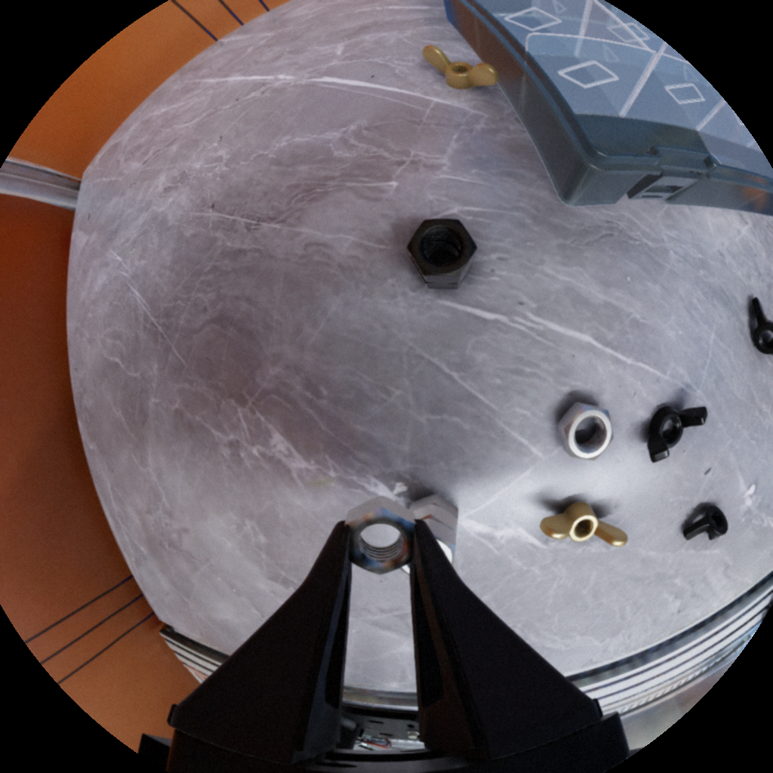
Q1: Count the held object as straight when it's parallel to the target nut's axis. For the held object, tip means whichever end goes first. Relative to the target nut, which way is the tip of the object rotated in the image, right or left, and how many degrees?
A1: Left, 14 degrees

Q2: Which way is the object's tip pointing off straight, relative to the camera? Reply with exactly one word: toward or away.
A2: away

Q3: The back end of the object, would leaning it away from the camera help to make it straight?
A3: Yes

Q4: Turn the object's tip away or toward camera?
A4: toward

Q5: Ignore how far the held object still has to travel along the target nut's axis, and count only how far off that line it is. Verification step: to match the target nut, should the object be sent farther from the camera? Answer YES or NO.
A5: YES

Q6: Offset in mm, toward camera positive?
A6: 14.6 mm

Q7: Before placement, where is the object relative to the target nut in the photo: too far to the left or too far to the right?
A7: It's too far to the left.
